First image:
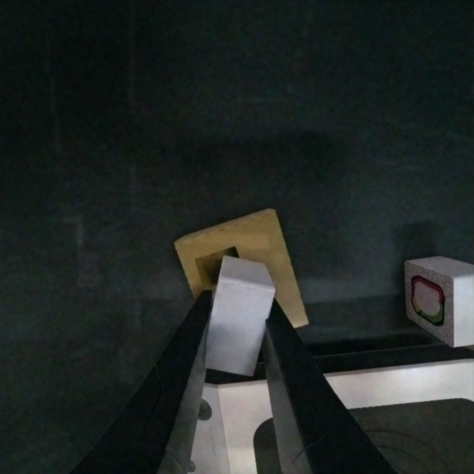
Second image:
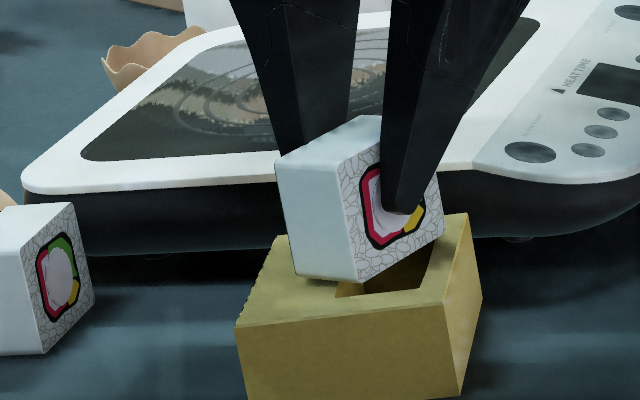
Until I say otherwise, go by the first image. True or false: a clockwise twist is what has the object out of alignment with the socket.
True
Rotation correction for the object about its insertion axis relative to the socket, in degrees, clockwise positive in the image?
-30
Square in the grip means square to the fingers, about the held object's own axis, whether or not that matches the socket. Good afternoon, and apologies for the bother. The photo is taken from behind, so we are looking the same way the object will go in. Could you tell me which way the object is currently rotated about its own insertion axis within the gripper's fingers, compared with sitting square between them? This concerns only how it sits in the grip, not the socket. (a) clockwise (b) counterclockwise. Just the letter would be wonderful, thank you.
a
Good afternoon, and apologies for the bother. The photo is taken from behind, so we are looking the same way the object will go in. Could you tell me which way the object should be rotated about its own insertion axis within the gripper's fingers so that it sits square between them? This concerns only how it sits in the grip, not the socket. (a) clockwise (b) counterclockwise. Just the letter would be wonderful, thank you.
b
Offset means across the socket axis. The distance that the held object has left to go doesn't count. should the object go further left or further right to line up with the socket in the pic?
further left
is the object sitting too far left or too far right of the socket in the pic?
too far right
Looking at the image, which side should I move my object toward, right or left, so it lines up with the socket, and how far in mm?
Left, 5.0 mm
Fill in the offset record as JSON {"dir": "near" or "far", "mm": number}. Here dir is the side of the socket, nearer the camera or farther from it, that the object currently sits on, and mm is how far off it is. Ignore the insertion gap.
{"dir": "far", "mm": 2.3}
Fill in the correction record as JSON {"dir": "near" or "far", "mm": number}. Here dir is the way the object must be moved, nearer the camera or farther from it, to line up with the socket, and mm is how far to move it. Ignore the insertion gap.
{"dir": "near", "mm": 2.3}
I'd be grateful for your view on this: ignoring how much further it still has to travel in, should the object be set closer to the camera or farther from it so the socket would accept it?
closer
